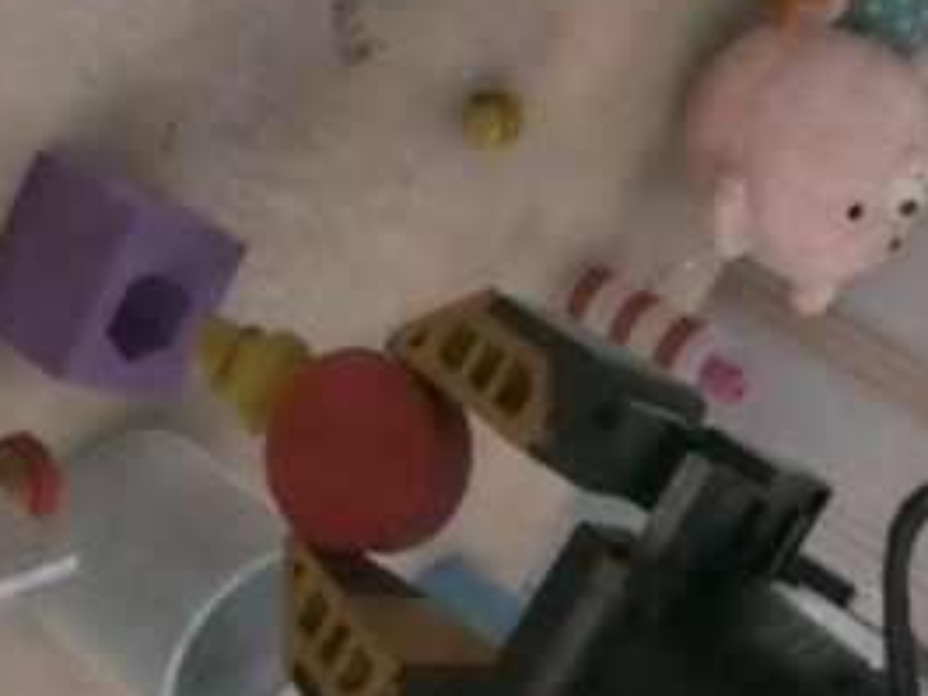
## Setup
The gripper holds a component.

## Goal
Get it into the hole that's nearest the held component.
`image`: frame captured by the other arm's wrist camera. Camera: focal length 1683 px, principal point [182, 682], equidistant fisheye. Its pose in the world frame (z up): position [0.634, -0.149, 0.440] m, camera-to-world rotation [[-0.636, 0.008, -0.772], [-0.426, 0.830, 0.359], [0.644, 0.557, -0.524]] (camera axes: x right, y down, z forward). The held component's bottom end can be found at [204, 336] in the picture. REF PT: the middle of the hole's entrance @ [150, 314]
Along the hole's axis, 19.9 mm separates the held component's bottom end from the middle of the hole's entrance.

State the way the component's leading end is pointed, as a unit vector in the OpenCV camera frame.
[-0.64, -0.57, 0.51]
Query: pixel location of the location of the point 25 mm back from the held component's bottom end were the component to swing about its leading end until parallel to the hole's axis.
[270, 381]
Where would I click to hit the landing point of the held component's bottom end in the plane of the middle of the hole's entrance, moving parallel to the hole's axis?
[155, 303]
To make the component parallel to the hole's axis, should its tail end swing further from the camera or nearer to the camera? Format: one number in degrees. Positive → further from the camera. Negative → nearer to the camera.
-1
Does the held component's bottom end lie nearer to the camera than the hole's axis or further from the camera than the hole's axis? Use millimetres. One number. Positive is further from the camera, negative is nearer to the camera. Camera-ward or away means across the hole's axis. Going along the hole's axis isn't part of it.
-1.0
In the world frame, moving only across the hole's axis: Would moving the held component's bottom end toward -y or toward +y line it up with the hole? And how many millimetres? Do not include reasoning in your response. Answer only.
3.3 mm +y
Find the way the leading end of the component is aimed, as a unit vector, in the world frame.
[0.01, -0.01, -1.00]
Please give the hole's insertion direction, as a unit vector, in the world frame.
[0.00, 0.00, -1.00]
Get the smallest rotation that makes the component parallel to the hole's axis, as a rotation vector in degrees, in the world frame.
[1, 0, 0]
